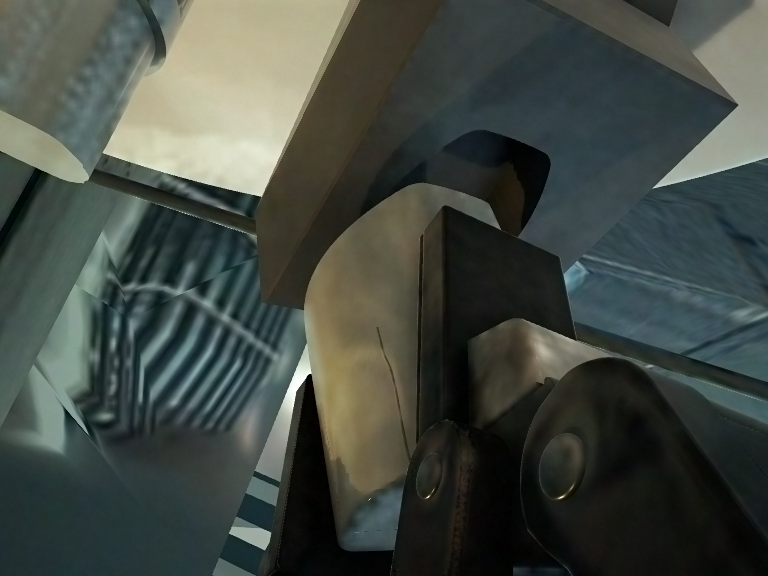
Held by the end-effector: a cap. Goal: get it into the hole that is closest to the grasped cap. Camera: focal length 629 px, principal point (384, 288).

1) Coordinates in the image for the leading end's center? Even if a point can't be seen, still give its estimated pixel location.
(392, 274)

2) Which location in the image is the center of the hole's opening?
(445, 229)

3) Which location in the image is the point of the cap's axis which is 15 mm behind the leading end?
(408, 338)

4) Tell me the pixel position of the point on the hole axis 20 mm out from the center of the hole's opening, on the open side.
(471, 306)

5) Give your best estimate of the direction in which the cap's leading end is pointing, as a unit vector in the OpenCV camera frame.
[-0.18, -0.77, 0.61]

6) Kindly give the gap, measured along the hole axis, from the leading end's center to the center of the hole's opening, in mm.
10.0

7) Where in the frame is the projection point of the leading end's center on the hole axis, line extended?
(458, 266)

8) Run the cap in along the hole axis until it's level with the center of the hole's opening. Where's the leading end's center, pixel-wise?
(382, 236)

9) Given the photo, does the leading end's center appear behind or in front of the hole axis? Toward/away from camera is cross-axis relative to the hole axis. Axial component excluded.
In front

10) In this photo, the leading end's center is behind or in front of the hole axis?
In front

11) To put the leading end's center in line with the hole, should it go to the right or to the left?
Right

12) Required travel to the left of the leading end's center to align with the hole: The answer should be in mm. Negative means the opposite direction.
-12.6

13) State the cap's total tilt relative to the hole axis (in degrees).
1
